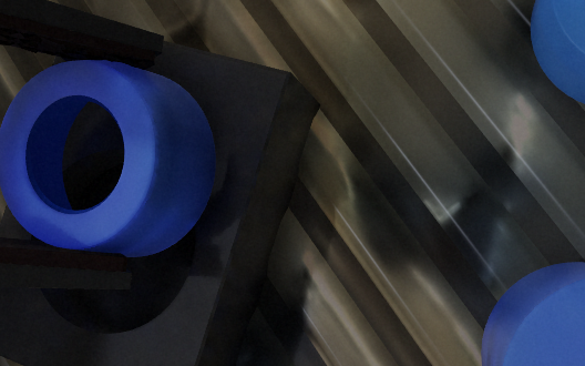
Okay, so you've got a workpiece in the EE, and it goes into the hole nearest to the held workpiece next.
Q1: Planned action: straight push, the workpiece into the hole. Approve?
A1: No. Tilt the workpiece's tail end 5° toward the top of the picture, pivoting on its leading end. Shift the workpiece 19.0 mm toward the bottom of the picture and 3.3 mm to the far side. Then slide it straight in.
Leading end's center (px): (133, 164)
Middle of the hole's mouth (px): (110, 240)
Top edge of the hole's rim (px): (132, 150)
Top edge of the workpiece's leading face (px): (150, 72)
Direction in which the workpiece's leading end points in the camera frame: [0.27, 0.01, 0.96]
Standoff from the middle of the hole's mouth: 3.3 mm
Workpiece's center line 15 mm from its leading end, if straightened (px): (95, 151)
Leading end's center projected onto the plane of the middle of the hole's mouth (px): (140, 167)
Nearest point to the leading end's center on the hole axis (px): (102, 239)
